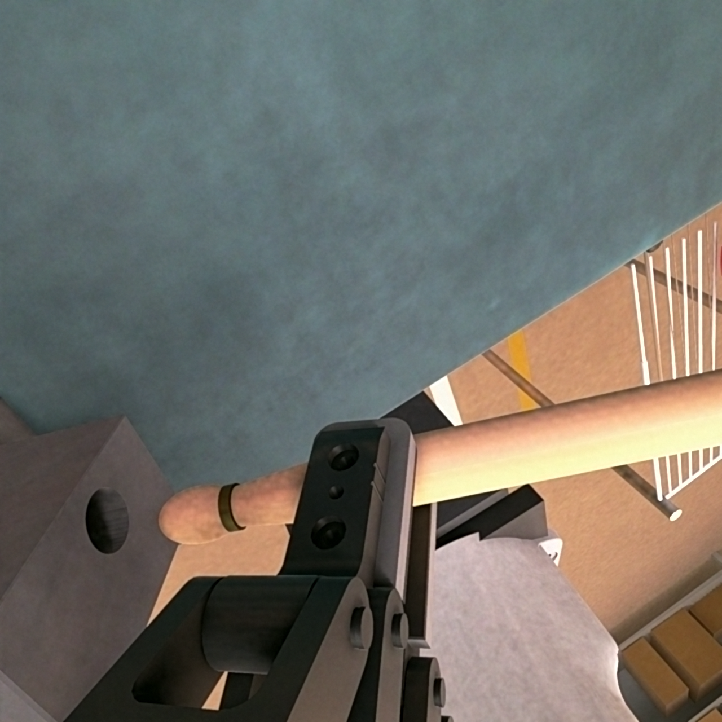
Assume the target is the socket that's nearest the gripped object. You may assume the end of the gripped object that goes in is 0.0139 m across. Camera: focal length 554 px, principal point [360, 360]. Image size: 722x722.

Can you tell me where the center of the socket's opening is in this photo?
[108, 519]

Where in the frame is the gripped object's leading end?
[162, 522]

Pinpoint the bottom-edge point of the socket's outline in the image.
[112, 553]

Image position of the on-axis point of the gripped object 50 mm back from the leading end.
[355, 482]

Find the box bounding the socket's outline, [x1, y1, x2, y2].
[85, 487, 129, 554]

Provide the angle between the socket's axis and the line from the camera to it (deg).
53°

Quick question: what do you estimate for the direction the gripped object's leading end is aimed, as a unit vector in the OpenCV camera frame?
[-0.96, 0.23, 0.17]

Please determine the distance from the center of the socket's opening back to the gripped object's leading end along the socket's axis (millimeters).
15 mm

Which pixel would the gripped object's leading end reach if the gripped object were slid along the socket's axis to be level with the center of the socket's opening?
[109, 533]

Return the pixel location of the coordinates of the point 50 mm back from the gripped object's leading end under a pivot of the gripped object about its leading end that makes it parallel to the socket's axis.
[354, 481]

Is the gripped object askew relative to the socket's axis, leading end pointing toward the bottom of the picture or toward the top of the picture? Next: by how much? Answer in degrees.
0°

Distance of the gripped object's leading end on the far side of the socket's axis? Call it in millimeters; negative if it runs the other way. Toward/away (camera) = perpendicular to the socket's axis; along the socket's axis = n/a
0

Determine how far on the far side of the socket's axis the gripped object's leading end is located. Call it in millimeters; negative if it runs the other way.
0

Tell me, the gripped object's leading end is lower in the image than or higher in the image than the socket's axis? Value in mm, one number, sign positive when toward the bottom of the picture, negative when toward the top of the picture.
3

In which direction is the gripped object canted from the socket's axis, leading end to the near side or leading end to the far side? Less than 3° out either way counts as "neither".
neither

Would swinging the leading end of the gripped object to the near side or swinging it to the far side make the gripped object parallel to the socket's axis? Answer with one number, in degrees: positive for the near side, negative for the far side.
-1
